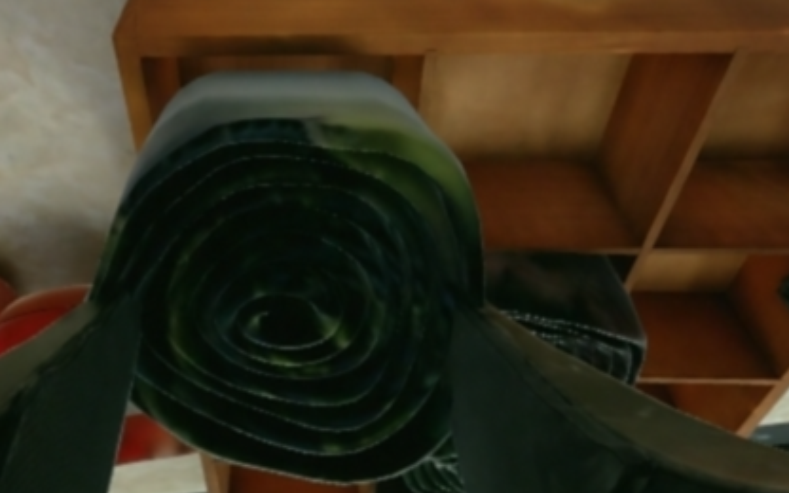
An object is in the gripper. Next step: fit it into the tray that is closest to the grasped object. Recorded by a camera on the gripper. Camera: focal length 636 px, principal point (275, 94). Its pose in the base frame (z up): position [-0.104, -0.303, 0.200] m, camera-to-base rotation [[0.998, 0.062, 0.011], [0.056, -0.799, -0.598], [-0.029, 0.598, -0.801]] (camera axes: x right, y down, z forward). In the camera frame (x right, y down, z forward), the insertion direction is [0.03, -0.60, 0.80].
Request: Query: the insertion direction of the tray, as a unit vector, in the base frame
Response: [0.00, 0.00, -1.00]

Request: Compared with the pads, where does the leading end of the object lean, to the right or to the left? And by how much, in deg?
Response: 1° right

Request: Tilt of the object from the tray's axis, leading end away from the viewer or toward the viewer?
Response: Away

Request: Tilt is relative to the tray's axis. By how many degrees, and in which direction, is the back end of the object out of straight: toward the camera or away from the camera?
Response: 22°, toward the camera

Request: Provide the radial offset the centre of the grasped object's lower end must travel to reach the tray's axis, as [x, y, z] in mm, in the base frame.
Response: [-1.6, -0.9, 0.0]

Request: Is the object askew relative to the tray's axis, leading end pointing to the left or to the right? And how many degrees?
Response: 1° right

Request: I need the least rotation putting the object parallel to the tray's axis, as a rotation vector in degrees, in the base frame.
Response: [22, 2, 0]

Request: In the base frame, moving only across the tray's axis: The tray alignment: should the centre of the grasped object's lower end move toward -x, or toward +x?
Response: -x

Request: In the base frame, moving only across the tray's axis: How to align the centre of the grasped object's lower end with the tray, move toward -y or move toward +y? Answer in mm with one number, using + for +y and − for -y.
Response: -0.9

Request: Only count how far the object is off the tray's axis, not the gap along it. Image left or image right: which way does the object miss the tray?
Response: Image right

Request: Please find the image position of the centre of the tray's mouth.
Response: (284, 162)

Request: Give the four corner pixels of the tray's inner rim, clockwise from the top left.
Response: (138, 56), (426, 54), (400, 246), (174, 245)

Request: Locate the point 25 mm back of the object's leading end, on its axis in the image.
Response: (287, 237)

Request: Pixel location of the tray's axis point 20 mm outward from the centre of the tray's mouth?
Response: (282, 208)

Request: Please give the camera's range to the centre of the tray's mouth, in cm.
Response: 20.5 cm

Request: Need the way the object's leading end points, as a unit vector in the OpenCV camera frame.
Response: [0.03, -0.26, 0.97]

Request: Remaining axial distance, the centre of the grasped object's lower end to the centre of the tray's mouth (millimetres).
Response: 16.4 mm

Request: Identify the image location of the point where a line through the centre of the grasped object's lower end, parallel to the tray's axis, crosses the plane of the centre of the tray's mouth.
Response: (289, 160)

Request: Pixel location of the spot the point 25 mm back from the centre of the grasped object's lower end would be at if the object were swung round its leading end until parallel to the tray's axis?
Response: (287, 265)

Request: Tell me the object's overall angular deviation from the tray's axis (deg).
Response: 22
